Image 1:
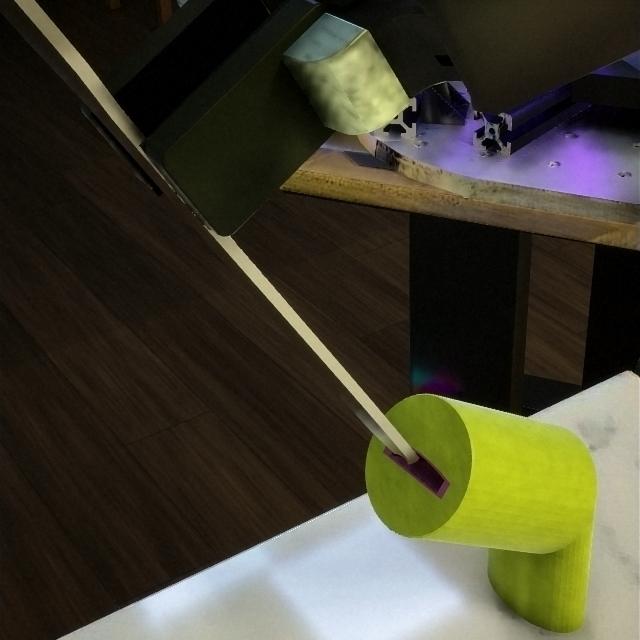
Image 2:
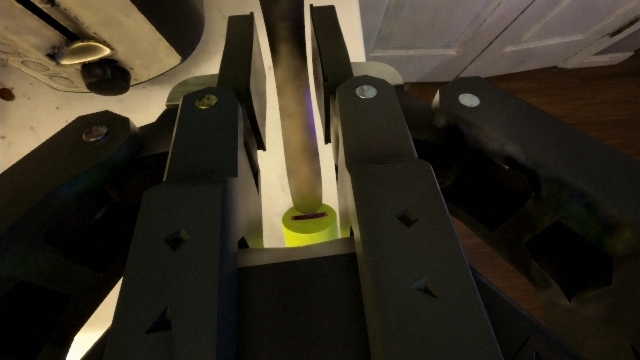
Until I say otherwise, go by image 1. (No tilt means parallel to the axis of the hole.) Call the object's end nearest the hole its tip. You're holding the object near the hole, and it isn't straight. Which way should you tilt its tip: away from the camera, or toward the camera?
toward
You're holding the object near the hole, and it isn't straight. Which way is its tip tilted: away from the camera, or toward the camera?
away
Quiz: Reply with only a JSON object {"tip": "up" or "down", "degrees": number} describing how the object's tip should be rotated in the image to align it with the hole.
{"tip": "up", "degrees": 23}
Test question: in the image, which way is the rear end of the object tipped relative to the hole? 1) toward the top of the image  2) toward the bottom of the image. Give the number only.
1
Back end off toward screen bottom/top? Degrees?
Toward screen top, 23°
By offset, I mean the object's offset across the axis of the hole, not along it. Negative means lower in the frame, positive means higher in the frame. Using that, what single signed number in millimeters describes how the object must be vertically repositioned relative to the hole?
-2 mm
